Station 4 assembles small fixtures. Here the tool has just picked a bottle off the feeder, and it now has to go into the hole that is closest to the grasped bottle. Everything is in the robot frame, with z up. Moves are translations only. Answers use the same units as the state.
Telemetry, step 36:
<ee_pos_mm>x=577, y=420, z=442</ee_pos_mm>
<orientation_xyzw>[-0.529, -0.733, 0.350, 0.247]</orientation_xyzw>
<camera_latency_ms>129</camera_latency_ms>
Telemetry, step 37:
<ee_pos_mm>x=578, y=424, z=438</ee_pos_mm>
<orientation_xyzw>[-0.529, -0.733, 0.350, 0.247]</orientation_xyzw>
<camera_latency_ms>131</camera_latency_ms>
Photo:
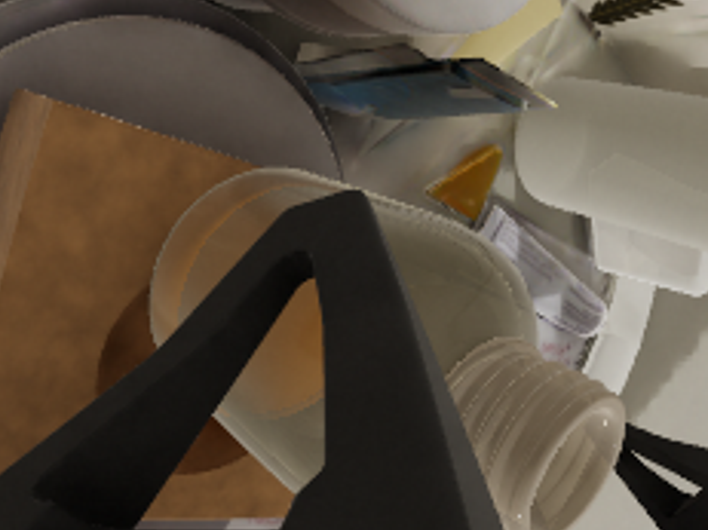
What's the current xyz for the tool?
x=578, y=424, z=438
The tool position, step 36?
x=577, y=420, z=442
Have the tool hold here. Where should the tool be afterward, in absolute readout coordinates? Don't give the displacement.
x=578, y=424, z=438
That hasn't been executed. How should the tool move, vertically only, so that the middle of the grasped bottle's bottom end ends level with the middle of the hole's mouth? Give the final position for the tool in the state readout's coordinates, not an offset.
x=578, y=424, z=435
